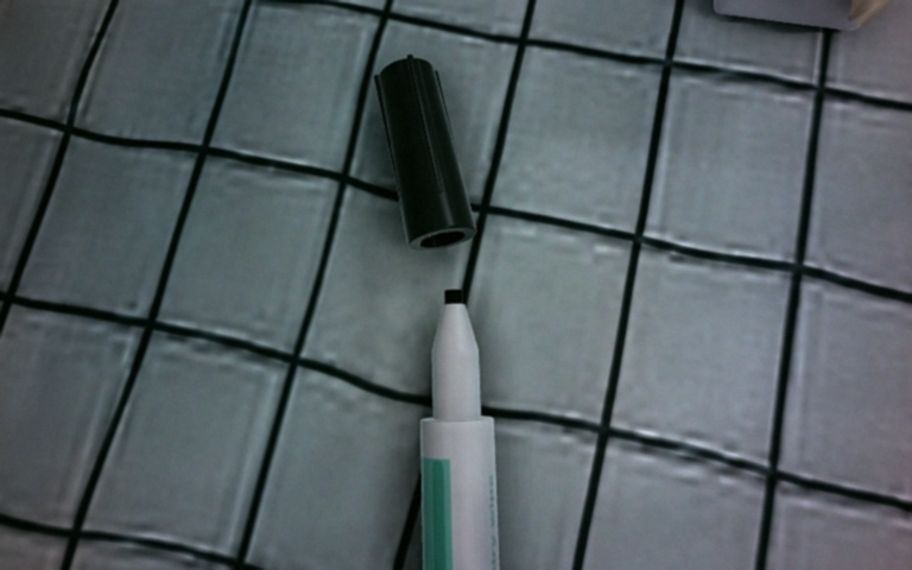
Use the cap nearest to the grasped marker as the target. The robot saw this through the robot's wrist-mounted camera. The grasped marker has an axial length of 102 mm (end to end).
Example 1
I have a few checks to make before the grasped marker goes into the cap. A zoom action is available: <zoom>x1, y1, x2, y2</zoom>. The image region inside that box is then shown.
<zoom>340, 180, 570, 410</zoom>
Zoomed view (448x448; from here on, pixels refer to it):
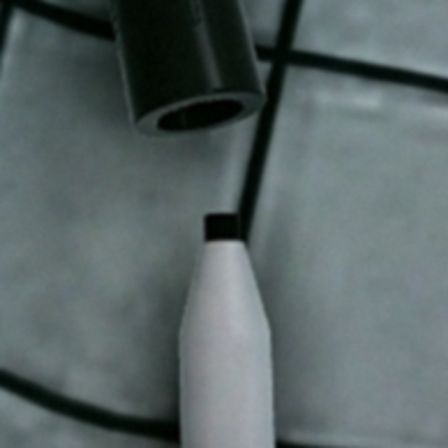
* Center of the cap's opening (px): (200, 115)
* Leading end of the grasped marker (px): (221, 215)
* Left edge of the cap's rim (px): (156, 125)
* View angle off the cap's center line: 74°
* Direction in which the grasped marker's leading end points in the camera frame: [-0.03, -0.99, 0.16]
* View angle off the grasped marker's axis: 81°
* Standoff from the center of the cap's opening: 12.2 mm
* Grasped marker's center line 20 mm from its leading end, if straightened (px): (260, 392)
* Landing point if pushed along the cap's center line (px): (198, 112)
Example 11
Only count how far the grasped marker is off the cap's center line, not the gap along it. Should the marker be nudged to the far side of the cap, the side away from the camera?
Yes
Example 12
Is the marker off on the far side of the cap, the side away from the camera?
No
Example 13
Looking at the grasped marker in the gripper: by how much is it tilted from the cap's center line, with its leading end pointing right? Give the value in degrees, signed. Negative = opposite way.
11
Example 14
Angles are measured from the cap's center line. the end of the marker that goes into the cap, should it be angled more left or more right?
left
